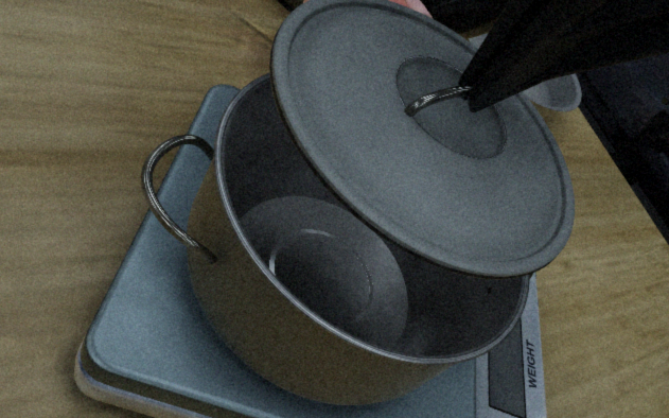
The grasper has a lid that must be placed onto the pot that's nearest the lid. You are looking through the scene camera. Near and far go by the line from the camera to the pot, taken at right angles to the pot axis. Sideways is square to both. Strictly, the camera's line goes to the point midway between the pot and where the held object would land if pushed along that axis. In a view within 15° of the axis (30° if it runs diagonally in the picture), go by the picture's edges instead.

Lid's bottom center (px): [434, 129]
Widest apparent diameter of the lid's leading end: 355 px
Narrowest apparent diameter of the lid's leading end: 201 px
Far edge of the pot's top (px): [452, 125]
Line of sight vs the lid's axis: 57 degrees
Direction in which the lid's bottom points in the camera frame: [-0.50, 0.51, 0.70]
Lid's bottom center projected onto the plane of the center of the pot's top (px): [409, 158]
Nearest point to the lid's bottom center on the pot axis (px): [418, 167]
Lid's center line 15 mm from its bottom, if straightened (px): [459, 99]

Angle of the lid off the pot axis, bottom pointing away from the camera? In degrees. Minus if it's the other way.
1

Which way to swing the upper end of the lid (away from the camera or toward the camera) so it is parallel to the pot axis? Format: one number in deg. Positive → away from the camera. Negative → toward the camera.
1

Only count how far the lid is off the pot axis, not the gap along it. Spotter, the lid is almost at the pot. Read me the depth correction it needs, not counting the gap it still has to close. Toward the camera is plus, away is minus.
+23 mm

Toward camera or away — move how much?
23 mm toward the camera.
